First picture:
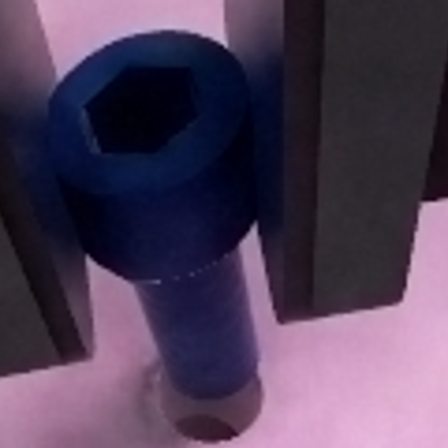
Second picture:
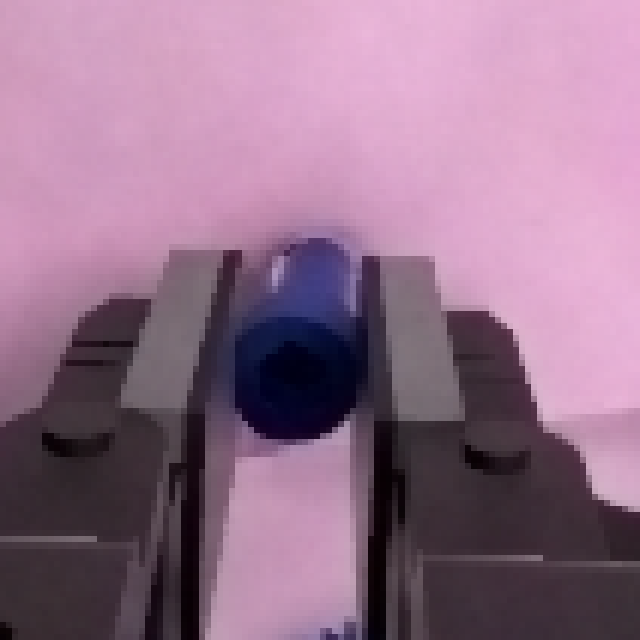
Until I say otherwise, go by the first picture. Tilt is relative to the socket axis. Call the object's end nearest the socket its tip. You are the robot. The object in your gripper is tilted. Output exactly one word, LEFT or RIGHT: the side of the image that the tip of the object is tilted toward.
RIGHT
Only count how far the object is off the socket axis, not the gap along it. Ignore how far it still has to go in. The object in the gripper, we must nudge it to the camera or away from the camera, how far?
To the camera, 1.7 mm.
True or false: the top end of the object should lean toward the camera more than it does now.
True
